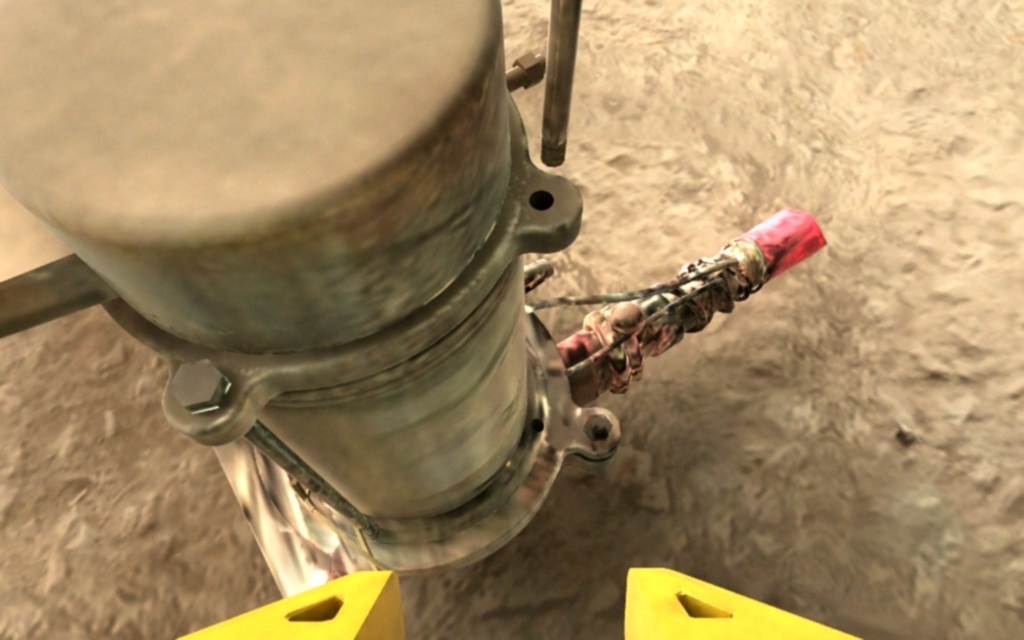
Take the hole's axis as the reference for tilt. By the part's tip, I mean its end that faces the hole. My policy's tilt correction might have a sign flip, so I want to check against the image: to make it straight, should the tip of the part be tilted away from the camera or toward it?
The tip should be tilted away from the camera.

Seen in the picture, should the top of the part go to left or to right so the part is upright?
left

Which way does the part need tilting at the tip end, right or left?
Right

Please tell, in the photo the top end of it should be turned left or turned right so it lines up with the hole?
left

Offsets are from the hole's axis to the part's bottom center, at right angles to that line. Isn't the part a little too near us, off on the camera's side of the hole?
Yes

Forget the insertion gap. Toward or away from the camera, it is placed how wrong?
Too much toward the camera

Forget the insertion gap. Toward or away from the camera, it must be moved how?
Away from the camera

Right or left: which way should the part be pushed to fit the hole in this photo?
It should be pushed to the left.

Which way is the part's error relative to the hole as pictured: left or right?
Right
